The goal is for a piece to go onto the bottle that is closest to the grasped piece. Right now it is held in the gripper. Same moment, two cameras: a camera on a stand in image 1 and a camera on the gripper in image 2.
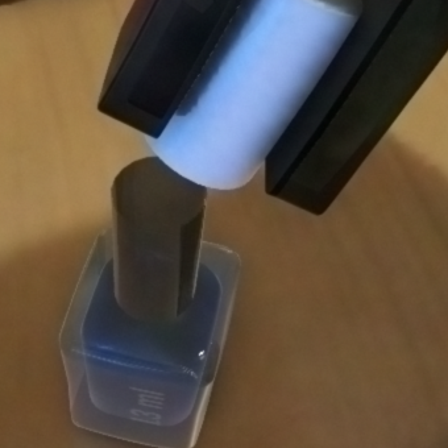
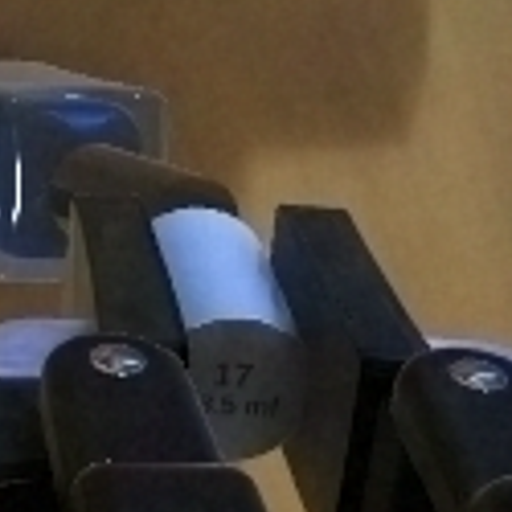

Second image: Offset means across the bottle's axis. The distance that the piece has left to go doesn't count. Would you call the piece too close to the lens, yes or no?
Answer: Yes

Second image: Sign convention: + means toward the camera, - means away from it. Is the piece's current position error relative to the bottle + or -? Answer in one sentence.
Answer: The error is +.

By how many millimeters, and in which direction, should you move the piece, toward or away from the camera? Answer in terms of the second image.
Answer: 3 mm away from the camera

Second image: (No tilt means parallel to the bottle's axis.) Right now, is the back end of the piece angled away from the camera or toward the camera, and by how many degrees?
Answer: Toward the camera, 18 degrees

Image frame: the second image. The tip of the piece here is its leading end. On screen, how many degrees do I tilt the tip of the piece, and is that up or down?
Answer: 19°, down

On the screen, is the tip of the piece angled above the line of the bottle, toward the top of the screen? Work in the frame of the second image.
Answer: Yes

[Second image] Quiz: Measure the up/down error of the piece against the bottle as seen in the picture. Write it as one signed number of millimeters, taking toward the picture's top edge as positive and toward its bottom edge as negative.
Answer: -5 mm

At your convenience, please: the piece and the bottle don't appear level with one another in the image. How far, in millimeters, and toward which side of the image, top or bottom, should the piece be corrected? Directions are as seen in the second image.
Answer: Toward the top, 5 mm
